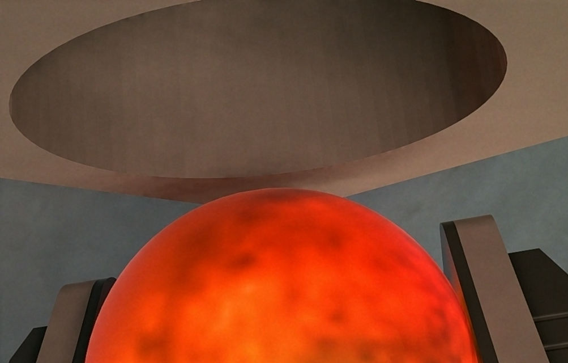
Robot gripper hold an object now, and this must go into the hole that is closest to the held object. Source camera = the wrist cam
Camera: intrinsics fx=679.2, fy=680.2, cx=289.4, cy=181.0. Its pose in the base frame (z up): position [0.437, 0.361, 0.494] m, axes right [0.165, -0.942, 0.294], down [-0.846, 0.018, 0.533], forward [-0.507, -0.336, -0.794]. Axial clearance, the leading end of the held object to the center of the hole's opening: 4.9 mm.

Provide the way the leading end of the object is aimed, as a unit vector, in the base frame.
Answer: [0.80, 0.12, -0.59]
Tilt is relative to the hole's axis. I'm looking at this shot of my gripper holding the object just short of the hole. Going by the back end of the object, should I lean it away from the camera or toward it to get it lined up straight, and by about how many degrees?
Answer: Toward the camera, 12.8°
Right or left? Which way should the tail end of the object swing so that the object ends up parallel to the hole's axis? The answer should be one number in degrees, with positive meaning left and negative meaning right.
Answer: 3.1
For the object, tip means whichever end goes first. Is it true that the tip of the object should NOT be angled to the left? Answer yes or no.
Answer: yes
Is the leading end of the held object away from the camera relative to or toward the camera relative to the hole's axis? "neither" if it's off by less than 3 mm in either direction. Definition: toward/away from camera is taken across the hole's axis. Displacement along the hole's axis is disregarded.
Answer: away
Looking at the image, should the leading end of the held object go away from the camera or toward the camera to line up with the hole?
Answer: toward
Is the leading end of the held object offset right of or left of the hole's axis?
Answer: left
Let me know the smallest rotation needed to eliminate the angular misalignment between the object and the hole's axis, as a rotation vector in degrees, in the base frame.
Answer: [-5, 11, -5]
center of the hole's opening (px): x=263, y=114
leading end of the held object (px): x=253, y=190
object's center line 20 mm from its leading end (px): x=277, y=348
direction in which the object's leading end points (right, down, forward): [-0.15, -0.99, 0.02]
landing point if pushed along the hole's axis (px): x=249, y=153
